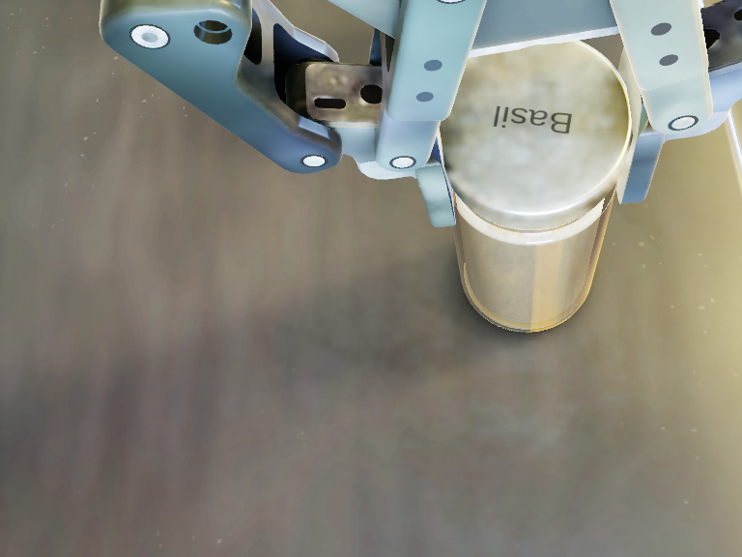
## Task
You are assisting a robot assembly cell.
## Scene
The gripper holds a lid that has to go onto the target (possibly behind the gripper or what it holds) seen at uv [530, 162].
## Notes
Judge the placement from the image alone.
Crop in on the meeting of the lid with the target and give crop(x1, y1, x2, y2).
crop(400, 0, 720, 320)
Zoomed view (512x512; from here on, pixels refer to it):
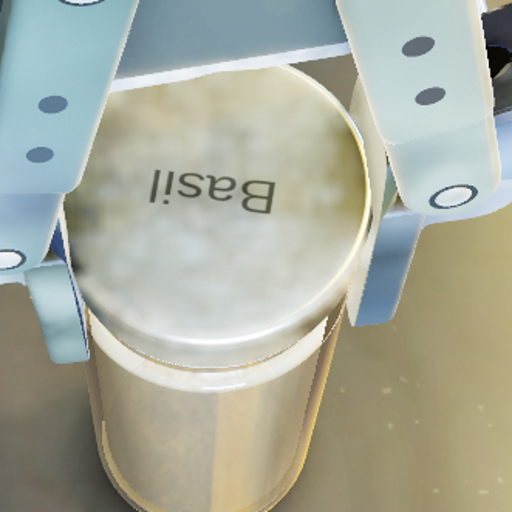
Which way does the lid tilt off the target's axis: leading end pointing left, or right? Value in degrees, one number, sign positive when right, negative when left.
1
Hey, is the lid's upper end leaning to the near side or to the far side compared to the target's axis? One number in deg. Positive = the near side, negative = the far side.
10
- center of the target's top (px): (208, 259)
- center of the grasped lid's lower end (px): (210, 228)
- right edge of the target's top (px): (350, 261)
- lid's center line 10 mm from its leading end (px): (211, 202)
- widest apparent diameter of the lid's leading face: 299 px
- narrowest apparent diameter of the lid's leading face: 274 px
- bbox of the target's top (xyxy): [72, 146, 348, 383]
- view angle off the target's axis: 30°
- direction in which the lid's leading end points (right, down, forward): [0.20, 0.20, 0.96]
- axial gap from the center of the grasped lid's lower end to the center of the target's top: 8.8 mm
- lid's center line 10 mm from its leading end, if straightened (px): (212, 191)
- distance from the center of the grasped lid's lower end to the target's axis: 0.4 mm
